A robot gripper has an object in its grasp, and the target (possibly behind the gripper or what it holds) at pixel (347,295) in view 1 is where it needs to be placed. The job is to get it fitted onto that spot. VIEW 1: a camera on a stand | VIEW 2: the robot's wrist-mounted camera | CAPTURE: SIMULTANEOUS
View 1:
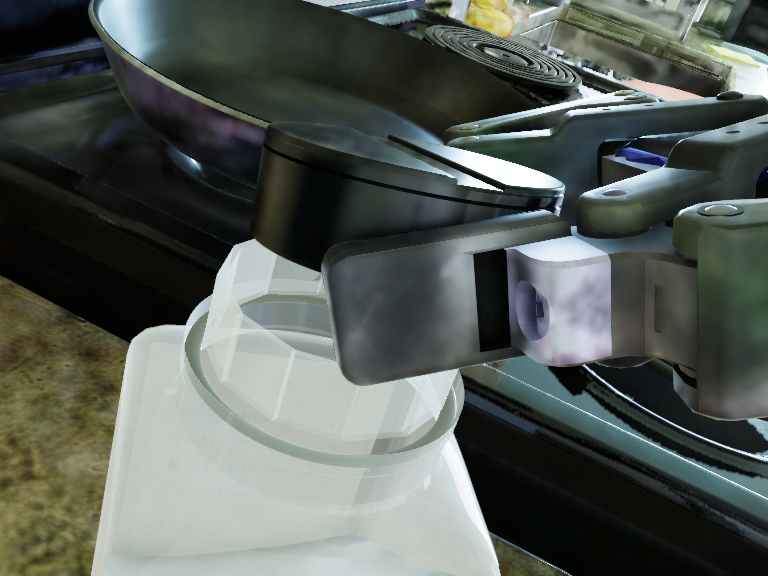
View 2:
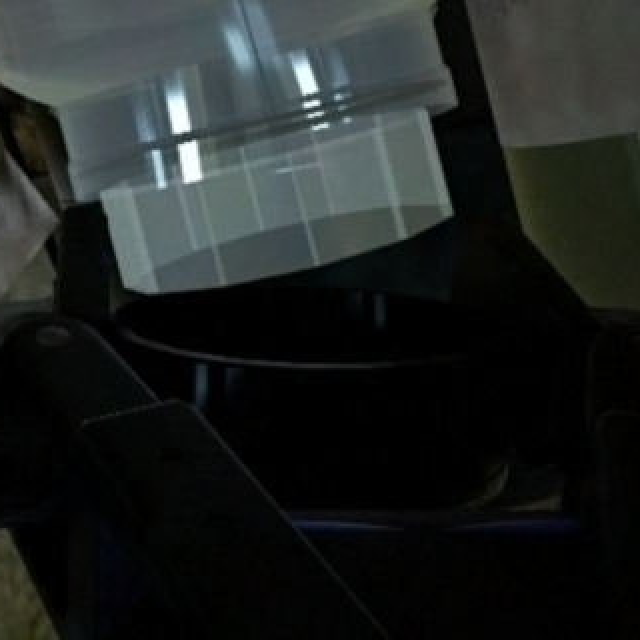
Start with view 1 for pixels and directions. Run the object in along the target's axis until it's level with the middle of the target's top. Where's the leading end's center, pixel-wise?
(381, 296)
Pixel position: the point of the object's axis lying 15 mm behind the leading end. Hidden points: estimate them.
(412, 176)
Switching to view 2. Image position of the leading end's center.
(300, 319)
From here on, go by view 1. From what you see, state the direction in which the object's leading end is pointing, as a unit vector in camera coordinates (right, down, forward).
[-0.20, 0.95, 0.26]
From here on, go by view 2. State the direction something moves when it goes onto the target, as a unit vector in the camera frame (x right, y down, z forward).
[-0.25, -0.97, -0.02]
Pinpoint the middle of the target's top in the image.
(286, 245)
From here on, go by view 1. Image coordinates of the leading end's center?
(396, 254)
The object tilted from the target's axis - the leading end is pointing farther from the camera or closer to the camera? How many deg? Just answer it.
closer, 13°
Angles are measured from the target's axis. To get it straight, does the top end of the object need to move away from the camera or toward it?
Toward
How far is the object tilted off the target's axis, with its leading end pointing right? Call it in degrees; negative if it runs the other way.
+6
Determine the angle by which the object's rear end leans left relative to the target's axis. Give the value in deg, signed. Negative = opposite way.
+6
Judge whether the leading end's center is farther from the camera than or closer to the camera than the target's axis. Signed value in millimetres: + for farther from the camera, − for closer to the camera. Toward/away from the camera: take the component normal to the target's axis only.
+3.6
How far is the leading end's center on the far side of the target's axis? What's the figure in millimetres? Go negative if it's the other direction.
+3.6
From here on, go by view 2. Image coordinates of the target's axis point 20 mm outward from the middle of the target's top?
(319, 376)
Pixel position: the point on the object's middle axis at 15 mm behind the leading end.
(300, 424)
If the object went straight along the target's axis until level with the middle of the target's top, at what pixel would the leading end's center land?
(283, 253)
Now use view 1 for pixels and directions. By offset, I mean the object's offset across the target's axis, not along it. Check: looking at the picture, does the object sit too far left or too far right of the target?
Too far right
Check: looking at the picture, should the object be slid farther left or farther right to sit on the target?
Farther left
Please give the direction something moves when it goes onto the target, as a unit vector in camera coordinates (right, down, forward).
[-0.28, 0.84, 0.47]
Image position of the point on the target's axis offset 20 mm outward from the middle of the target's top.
(375, 201)
